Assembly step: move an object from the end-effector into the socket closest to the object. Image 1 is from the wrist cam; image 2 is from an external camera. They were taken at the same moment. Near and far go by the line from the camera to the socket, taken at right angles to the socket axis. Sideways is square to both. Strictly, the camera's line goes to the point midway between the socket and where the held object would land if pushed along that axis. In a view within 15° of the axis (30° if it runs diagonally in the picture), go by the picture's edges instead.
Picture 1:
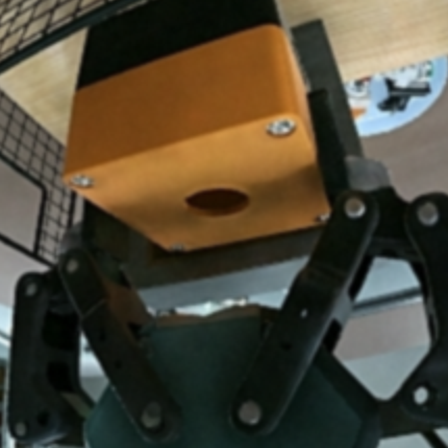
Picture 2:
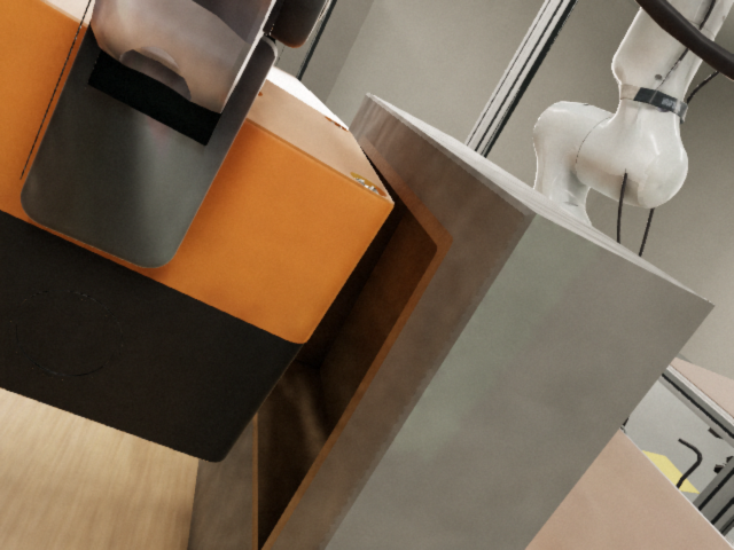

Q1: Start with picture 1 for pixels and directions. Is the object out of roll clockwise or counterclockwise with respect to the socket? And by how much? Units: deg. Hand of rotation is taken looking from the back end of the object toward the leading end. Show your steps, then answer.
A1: Across its leading end, its midline runs from (174, 186) to (322, 150)
Matched to the socket, that would run from (174, 187) to (322, 149)
So it's rolled about 1° clockwise
Answer: Clockwise, 1°
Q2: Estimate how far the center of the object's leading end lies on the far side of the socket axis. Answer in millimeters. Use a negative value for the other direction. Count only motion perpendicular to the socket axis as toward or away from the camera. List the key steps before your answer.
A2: Picture 1: leading end at (245, 169), socket at (227, 174)
Picture 2: leading end at (300, 274), socket at (317, 314)
Let g be the gap along the axis, d the offset away from picture 1's camera, and s the offset to the right in picture 1
s ≈ 7.7 mm
In picture 1 it looks -3.0 mm out along the axis: 0.62 g + 0.78 d - 0.02 s = -3.0
In picture 2 it looks 7.3 mm out along the axis: 0.96 g - 0.01 d + 0.28 s = 7.3
Solving: g = 5.3 mm, d = -7.8 mm
Answer: -7.8
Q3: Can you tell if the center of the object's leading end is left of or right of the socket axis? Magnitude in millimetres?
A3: Right, 7.7 mm
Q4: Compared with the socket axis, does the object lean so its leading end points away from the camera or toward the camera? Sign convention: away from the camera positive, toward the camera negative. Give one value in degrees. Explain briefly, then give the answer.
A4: Leading end at (245, 169)
50 mm back along its center line: (199, 104)
If it were straight, that would be at (195, 97)
The difference has a component of 8.2 px toward the camera
At about 1.92 px/mm, that's 8.2 / 1.92 = 4.3 mm
Its back end leans asin(4.3 / 50) = 5° that way, so its leading end points away from the camera
Answer: 5
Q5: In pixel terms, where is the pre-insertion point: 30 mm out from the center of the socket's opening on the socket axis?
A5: (199, 137)
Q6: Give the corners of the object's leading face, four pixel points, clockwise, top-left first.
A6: (173, 128), (309, 90), (336, 221), (175, 253)
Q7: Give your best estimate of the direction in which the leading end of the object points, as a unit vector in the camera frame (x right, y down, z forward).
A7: [0.36, 0.43, 0.83]
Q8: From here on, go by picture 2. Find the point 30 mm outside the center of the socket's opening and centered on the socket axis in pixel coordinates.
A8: (191, 266)
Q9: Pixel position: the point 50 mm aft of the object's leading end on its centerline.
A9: (96, 171)
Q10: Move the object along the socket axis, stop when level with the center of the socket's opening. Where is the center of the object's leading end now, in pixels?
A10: (320, 282)
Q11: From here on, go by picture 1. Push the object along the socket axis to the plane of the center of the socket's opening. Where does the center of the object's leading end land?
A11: (249, 175)
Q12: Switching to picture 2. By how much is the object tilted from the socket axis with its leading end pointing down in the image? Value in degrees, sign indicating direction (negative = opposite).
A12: 5
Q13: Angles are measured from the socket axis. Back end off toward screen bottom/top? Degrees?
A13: Toward screen top, 5°
